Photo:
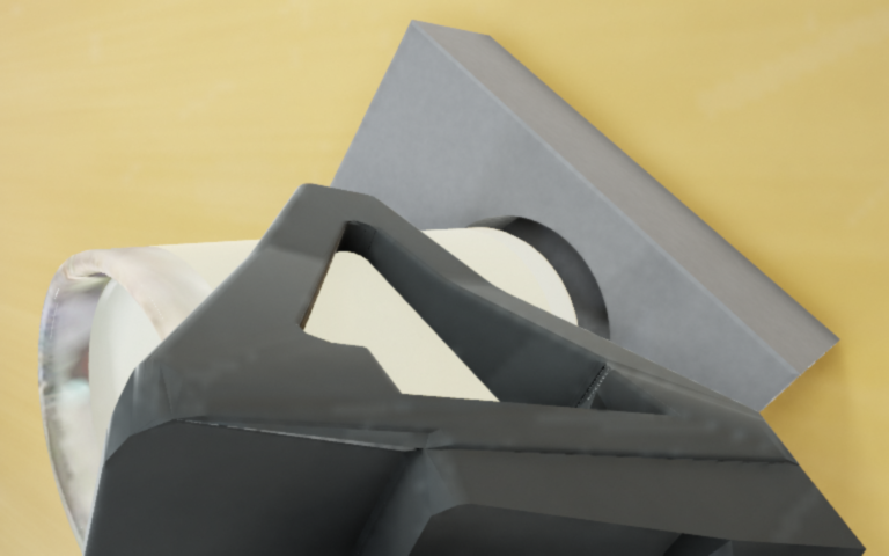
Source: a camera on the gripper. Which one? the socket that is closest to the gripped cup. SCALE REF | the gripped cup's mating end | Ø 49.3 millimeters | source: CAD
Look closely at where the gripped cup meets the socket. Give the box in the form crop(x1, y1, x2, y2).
crop(260, 96, 720, 556)
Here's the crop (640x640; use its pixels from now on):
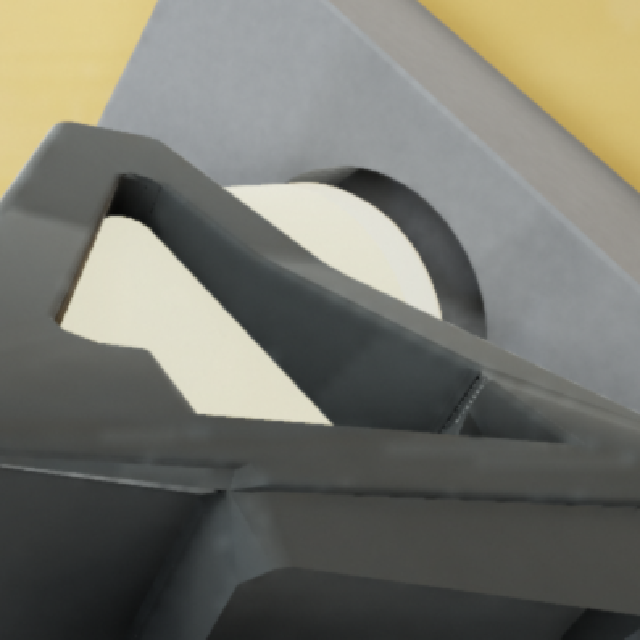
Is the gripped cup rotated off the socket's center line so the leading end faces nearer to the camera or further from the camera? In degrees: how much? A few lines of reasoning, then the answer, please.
If it were straight, the gripped cup would be seen about 38° from end-on
It's seen about 41° from end-on
Its rear end leans 41 - 38 = 3° further from the camera, so its leading end points nearer to the camera
Answer: nearer, 3 deg
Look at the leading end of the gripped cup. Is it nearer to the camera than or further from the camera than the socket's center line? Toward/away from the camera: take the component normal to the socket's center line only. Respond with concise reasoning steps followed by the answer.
Leading end at (324, 327), socket at (345, 320)
Gap along the axis ≈ 2.2 mm
Pushed straight in, it lands at (332, 325)
Its miss has a component of 13.8 px further from the camera
Scale that way ≈ 4.88 px/mm
Offset = 13.8 / 4.88 = 2.8 mm
Answer: further
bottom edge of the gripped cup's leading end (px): (368, 466)
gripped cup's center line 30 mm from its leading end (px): (192, 367)
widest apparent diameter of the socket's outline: 311 px
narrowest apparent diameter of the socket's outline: 249 px
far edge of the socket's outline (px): (238, 354)
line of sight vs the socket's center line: 37 deg
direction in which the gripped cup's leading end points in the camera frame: [0.67, -0.13, 0.73]
